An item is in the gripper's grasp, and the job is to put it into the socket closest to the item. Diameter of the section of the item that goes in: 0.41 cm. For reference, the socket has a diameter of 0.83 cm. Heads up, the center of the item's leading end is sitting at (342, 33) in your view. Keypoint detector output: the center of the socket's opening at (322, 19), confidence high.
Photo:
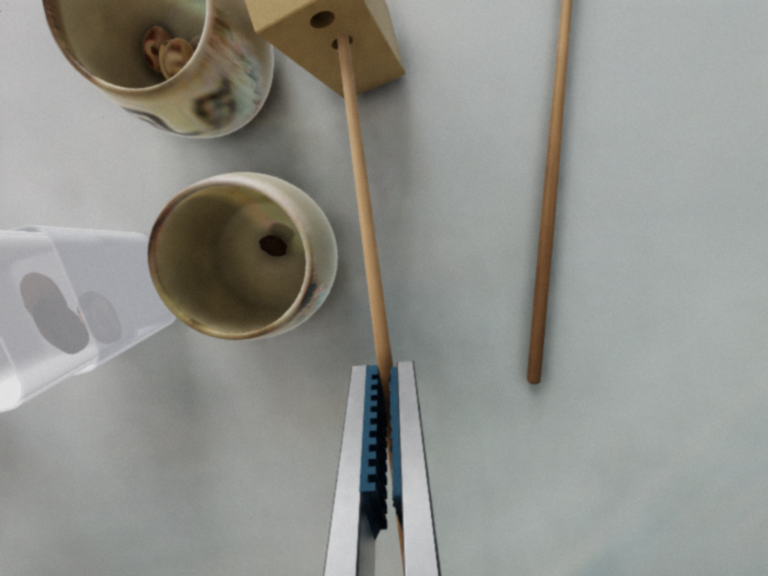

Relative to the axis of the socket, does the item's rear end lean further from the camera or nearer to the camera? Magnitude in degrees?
3 degrees nearer
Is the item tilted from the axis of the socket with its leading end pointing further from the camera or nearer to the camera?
further
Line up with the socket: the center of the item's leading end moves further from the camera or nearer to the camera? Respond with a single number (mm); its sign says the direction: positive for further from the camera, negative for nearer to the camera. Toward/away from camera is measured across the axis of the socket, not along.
-3
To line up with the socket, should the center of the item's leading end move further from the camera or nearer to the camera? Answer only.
nearer
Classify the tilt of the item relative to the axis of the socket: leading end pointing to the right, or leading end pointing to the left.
right
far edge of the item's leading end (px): (343, 36)
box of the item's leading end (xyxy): [336, 29, 347, 36]
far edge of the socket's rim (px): (324, 27)
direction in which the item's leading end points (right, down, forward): [-0.13, -0.99, -0.12]
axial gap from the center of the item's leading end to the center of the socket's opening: 4 mm
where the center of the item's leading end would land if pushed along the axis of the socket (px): (338, 20)
